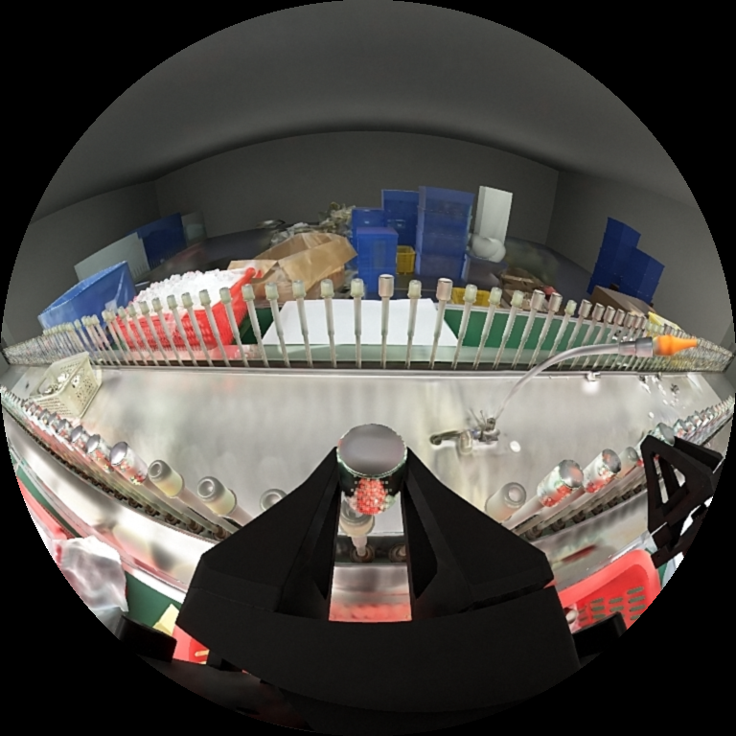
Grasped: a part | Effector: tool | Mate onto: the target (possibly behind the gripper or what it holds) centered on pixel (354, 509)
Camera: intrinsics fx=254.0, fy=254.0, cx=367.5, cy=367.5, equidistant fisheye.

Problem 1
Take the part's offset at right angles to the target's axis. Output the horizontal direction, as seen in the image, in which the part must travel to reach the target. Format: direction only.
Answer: left

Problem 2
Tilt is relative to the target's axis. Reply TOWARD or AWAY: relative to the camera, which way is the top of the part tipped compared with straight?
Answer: AWAY

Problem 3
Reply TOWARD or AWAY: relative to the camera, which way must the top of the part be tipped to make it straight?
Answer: TOWARD
